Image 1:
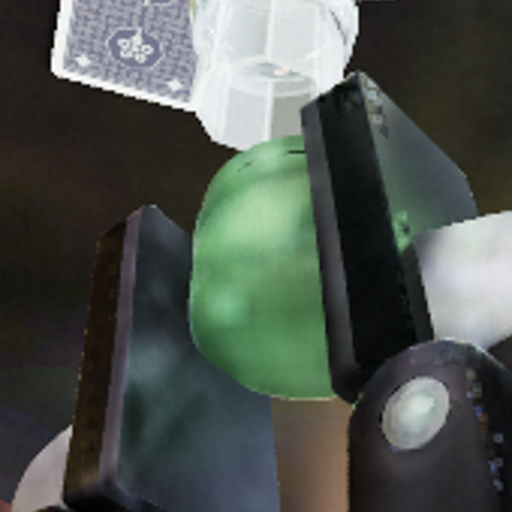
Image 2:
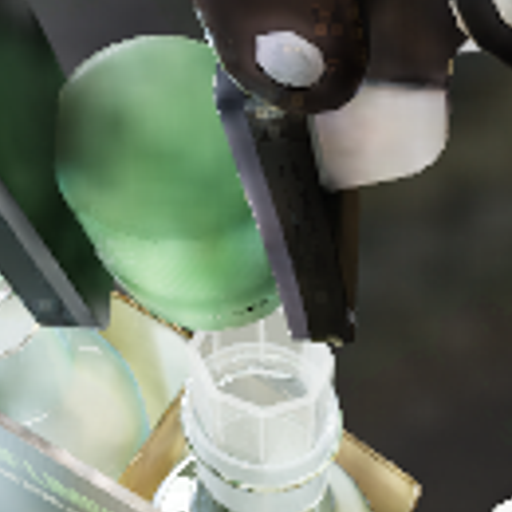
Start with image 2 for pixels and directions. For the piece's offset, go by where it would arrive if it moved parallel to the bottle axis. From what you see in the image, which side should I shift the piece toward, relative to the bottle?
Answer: The right
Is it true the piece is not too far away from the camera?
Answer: No
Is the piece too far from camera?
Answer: Yes
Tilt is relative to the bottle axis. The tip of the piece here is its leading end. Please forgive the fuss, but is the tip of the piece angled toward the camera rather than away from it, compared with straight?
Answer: No
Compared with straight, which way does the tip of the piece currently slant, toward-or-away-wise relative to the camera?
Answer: Away from the camera
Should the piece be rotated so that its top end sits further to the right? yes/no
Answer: yes
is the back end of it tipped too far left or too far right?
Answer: left
